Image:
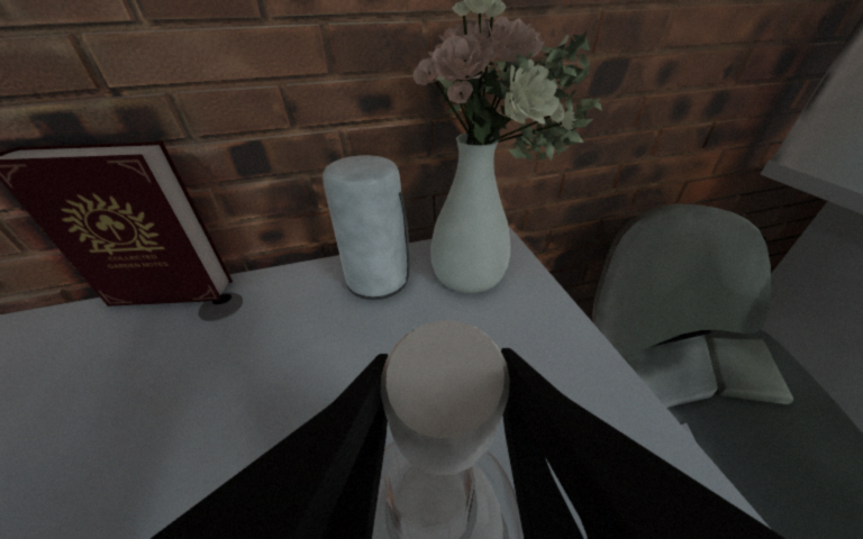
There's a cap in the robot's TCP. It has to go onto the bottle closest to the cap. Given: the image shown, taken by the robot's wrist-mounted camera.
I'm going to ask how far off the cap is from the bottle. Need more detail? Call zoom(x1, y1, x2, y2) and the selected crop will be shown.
zoom(230, 209, 560, 539)
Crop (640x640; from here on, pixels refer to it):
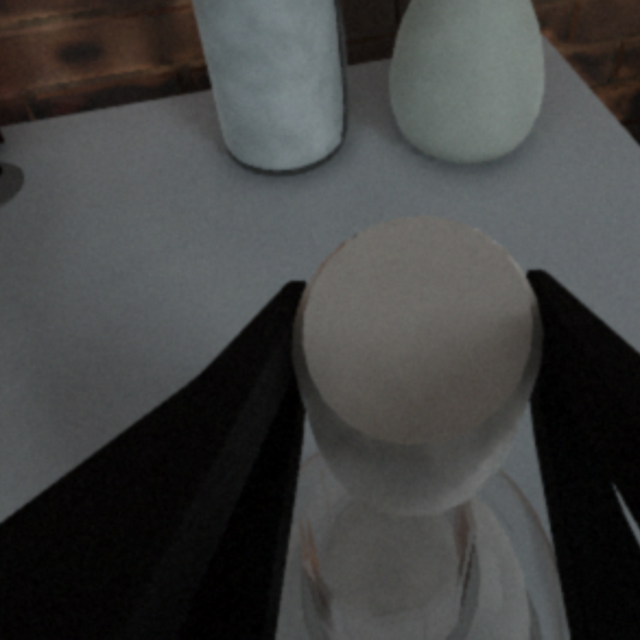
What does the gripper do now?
Swing the cap's top 10 deg away from the viewer, pivoting on its lower end. Shift the cap 5.5 mm to the left and 11.3 mm toward the viewer. Then push it straight on.
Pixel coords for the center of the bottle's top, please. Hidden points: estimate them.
[387, 519]
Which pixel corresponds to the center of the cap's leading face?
[415, 392]
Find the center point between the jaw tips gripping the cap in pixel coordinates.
[415, 305]
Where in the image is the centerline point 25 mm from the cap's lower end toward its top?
[416, 332]
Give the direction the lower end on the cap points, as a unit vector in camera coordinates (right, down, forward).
[0.02, 0.66, 0.75]
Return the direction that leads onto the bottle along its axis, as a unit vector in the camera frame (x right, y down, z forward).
[0.02, 0.78, 0.63]
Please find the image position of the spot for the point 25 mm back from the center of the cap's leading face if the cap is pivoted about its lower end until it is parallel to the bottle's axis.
[416, 305]
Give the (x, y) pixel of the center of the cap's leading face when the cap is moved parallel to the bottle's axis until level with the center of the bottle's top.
[415, 456]
